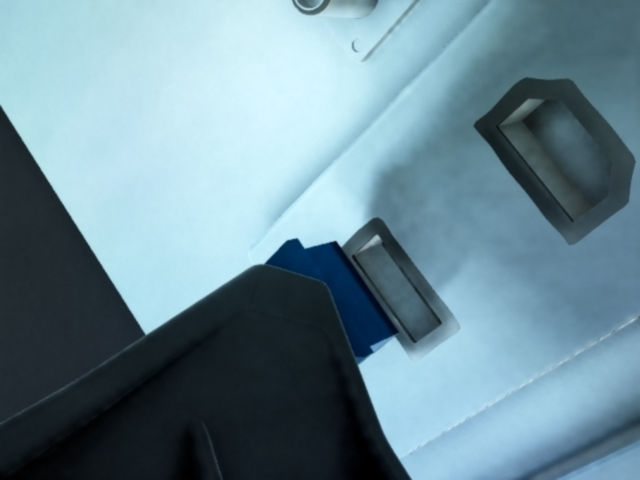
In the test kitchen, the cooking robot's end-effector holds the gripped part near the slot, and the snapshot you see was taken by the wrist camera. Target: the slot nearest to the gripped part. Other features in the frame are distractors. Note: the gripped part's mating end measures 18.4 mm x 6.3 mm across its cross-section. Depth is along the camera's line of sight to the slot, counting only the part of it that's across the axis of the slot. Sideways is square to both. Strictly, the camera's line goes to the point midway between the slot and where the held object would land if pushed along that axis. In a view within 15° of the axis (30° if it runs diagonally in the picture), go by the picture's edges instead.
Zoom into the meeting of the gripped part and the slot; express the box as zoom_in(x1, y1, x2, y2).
zoom_in(280, 150, 480, 350)
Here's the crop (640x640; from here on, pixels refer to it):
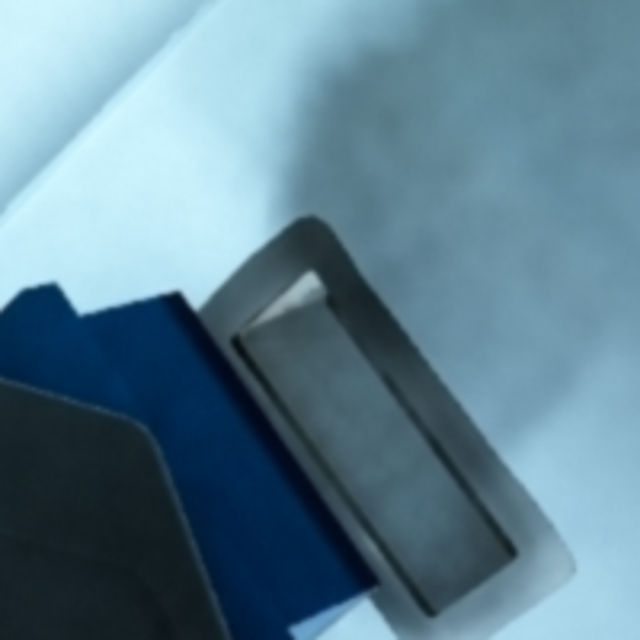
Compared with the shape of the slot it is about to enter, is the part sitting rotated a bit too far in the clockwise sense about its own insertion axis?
No
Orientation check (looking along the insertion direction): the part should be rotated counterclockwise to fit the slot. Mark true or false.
False
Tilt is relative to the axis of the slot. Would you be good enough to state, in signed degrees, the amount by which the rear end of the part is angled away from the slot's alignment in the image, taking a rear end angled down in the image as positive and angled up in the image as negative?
-5°
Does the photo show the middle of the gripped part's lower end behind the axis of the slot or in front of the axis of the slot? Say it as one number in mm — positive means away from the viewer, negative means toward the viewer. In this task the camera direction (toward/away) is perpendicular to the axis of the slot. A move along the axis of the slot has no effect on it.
0.1
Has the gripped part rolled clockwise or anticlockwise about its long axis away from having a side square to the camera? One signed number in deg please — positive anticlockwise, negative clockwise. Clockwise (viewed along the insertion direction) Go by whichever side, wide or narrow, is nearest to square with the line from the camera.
18
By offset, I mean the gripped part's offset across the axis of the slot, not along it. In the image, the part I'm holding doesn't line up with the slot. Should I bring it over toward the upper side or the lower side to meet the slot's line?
lower
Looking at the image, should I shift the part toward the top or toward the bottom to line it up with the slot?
Shift it toward the bottom of the image.
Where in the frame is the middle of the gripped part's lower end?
(241, 467)
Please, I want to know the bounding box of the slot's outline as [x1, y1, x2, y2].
[225, 264, 523, 622]
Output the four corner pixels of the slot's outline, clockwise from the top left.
(225, 339), (310, 264), (523, 555), (428, 622)
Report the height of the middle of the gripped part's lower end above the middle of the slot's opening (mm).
11.3
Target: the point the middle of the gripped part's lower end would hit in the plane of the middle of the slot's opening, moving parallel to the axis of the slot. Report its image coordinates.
(350, 411)
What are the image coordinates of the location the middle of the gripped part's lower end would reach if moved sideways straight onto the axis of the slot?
(262, 502)
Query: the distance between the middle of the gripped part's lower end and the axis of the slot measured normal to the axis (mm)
2.1
